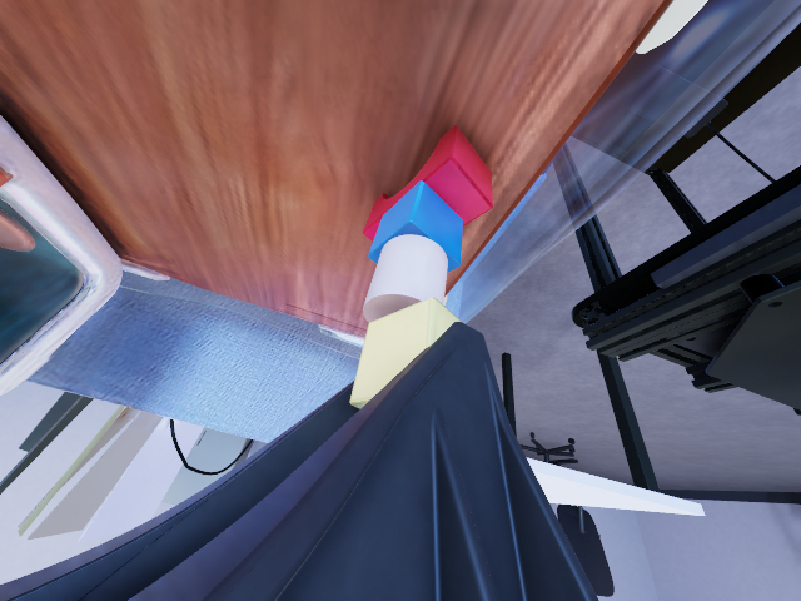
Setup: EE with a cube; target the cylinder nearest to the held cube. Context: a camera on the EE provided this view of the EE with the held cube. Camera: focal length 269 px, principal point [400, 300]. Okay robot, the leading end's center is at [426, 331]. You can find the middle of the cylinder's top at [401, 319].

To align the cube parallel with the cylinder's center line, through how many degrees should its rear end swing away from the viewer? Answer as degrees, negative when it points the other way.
0
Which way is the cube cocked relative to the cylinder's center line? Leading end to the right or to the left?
left
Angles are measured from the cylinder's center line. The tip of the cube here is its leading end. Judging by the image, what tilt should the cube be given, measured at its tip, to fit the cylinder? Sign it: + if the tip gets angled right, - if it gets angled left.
3°
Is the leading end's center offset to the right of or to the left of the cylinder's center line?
right
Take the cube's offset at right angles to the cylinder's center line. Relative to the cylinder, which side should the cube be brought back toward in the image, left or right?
Left
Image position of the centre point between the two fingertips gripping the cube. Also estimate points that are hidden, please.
[430, 344]
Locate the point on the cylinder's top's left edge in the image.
[362, 312]
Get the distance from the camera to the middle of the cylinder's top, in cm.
9.7 cm
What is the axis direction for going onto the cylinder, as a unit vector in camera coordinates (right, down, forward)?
[0.18, -0.78, 0.59]
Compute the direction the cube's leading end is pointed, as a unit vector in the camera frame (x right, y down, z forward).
[0.13, -0.79, 0.60]
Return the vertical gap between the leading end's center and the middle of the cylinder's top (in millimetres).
3.4
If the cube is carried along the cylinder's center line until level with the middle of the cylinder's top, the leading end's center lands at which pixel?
[427, 323]
